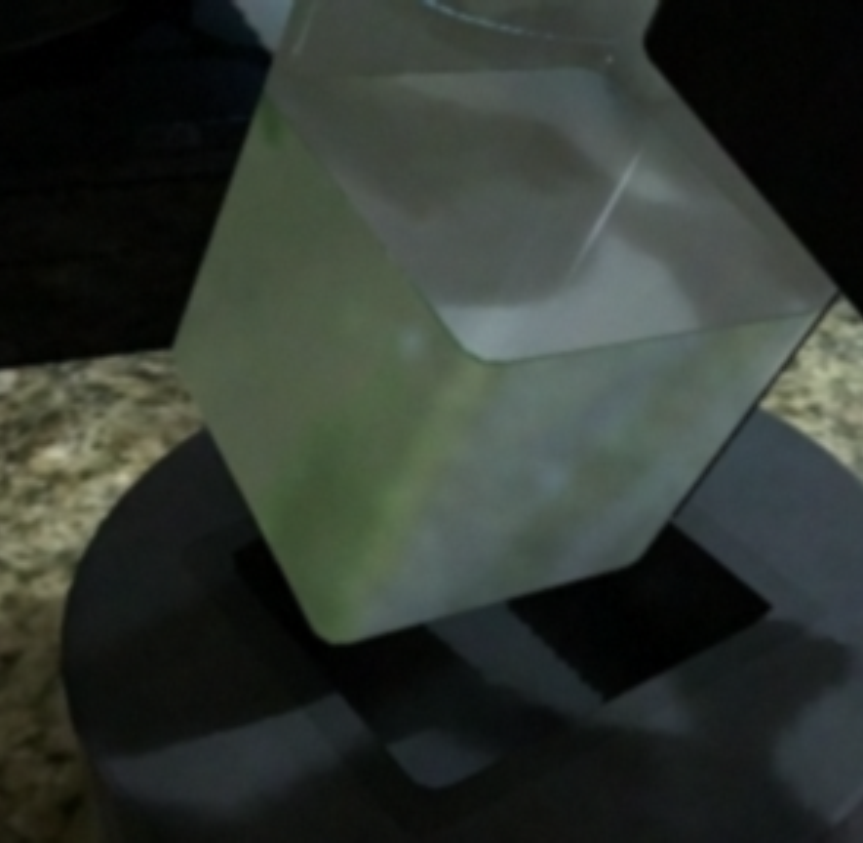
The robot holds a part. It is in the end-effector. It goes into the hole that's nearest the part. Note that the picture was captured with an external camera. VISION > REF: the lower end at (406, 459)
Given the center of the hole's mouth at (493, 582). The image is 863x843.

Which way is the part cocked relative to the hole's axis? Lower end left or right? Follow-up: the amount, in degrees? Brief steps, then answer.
Lower end at (406, 459)
50 mm back along its center line: (499, 280)
If it were straight, that would be at (393, 235)
The difference has a component of 104.3 px right
At about 5.7 px/mm, that's 104.3 / 5.7 = 18.3 mm
Its rear end leans asin(18.3 / 50) = 21° that way, so its lower end points left
Answer: 21 deg left
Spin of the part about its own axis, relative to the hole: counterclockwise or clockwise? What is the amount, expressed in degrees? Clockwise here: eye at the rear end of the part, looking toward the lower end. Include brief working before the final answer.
Across its lower end, its midline runs from (327, 325) to (493, 607)
Matched to the hole, that would run from (321, 326) to (499, 605)
So it's rolled about 2° clockwise
Answer: 2 deg clockwise
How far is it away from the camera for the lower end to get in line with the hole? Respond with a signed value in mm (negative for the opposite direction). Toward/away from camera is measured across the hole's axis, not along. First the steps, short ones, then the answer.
Lower end at (406, 459), hole at (493, 582)
Gap along the axis ≈ 21.6 mm
Pushed straight in, it lands at (411, 544)
Its miss has a component of 40.8 px away from the camera
Scale that way ≈ 3.31 px/mm
Offset = 40.8 / 3.31 = 12.3 mm
Answer: -12.3
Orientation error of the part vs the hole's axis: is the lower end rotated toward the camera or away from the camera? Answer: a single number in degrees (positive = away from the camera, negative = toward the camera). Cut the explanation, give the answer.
12
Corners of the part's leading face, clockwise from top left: (161, 350), (473, 304), (644, 566), (321, 654)
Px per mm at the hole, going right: 5.1
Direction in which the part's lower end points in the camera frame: [-0.36, 0.64, 0.68]
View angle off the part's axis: 45 deg
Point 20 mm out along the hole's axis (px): (491, 502)
